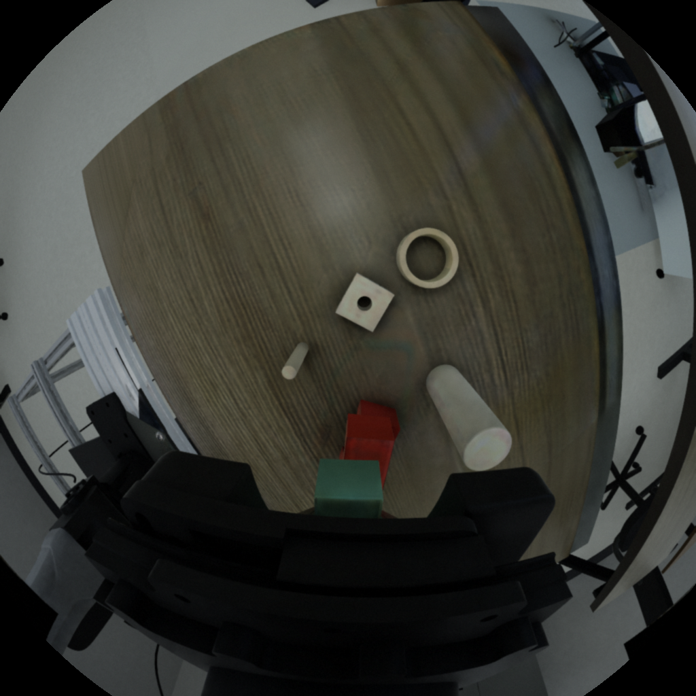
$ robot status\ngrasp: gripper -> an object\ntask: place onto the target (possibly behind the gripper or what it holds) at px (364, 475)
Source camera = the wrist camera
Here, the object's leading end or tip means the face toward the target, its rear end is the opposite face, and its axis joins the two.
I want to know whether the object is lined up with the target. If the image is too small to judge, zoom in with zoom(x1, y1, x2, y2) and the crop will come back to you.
zoom(260, 370, 430, 540)
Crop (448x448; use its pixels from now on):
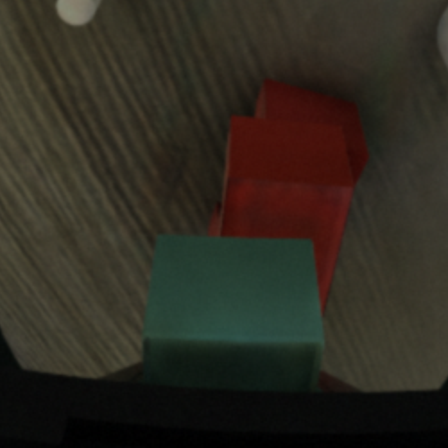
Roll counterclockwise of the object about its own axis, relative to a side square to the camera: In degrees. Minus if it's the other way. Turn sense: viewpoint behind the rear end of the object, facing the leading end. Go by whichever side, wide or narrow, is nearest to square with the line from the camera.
-1
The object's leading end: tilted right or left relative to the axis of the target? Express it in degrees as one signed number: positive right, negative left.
-1
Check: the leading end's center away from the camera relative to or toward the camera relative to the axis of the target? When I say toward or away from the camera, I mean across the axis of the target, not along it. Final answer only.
toward
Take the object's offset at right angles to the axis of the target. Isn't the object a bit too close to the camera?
Yes
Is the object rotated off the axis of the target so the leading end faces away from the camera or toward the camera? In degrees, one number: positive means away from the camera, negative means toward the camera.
1
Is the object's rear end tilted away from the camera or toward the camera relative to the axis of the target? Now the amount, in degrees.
toward, 1°
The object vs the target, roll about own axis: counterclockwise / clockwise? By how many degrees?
counterclockwise, 4°
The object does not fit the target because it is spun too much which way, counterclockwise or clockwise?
counterclockwise
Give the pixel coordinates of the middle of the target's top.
(274, 277)
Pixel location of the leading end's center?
(229, 342)
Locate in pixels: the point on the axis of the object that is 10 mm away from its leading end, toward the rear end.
(228, 376)
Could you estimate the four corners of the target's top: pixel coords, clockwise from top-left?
(226, 176), (356, 187), (313, 358), (203, 350)
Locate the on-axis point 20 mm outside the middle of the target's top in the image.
(276, 334)
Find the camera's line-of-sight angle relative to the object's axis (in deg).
47°
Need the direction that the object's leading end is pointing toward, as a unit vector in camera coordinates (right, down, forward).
[0.01, -0.29, 0.96]
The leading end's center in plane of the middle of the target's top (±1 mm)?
no
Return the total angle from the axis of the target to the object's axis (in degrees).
1°
